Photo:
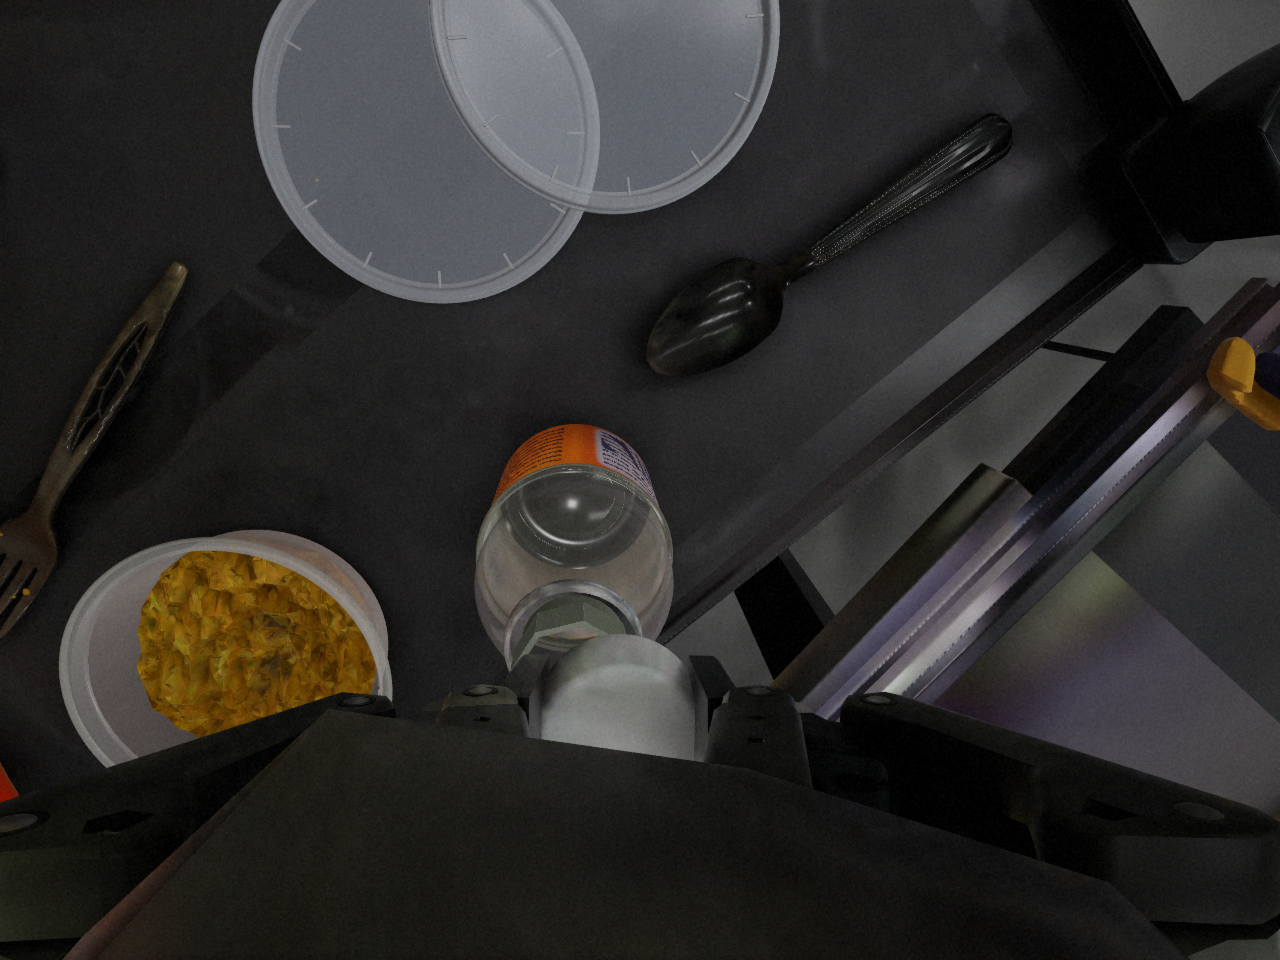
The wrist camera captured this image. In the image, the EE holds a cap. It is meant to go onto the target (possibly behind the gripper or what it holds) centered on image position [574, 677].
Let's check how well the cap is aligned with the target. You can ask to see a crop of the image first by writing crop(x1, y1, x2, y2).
crop(410, 540, 760, 890)
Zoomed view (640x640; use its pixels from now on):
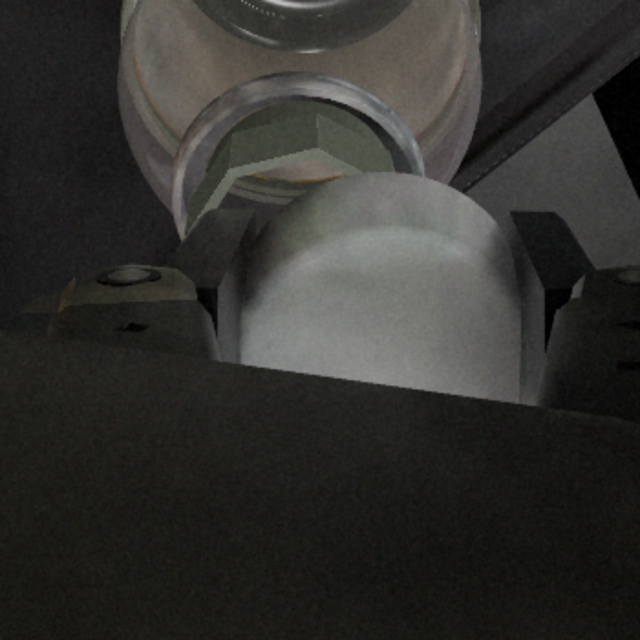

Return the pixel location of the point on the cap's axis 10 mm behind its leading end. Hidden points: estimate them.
x=382, y=348

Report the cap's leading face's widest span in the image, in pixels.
284

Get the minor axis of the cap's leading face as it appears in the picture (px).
248

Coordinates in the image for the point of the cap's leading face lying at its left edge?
x=237, y=304

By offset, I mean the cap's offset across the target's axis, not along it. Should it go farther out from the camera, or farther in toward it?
Farther in toward the camera, 1.9 mm.

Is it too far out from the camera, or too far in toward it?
Too far out from the camera, 1.9 mm.

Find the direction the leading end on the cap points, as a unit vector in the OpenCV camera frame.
[-0.05, -0.28, 0.96]

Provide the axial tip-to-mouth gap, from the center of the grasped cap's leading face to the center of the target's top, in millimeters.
8.6

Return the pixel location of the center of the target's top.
x=299, y=251

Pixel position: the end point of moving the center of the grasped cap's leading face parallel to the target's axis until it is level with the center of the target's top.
x=378, y=261

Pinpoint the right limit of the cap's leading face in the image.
x=523, y=294

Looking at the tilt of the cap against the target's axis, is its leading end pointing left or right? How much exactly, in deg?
1° right

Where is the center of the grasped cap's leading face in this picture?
x=381, y=299

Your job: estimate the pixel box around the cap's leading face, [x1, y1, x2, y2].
[238, 170, 522, 420]

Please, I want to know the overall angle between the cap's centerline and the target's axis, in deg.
1
